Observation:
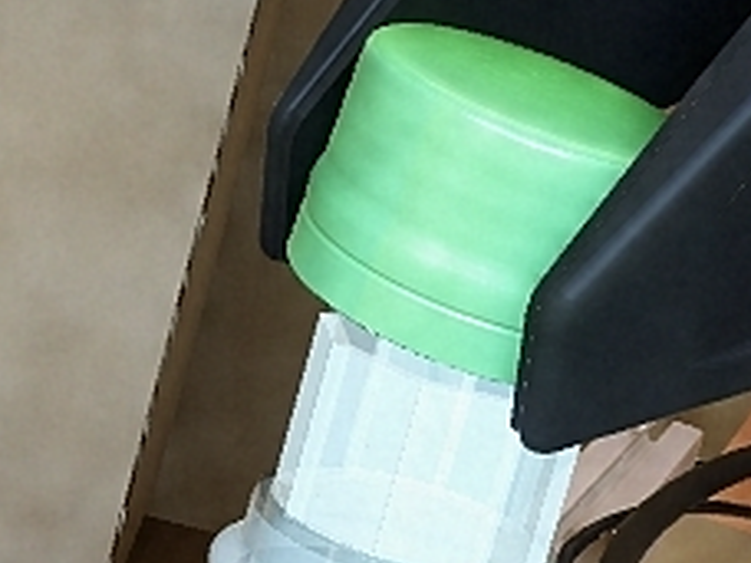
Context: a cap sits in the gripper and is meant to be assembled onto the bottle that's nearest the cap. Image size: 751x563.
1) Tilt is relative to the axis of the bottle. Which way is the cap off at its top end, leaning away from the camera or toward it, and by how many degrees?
Toward the camera, 5.8°

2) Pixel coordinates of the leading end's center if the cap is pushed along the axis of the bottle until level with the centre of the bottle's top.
(444, 363)

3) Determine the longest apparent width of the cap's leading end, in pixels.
366 px

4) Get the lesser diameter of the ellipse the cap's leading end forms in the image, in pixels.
114 px

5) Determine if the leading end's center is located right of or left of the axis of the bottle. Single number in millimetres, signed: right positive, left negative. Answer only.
-0.7

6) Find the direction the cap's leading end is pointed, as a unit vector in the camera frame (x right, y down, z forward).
[-0.35, 0.89, 0.28]

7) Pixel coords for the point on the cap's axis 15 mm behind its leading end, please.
(535, 112)

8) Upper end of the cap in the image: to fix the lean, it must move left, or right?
left

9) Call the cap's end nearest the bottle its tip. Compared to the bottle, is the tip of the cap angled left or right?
Left.

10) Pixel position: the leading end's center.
(460, 307)

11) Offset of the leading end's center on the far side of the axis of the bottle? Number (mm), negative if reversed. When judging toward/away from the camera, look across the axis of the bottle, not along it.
-3.0

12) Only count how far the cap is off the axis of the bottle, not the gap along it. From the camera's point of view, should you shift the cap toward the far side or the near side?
The far side

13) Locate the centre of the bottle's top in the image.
(455, 357)
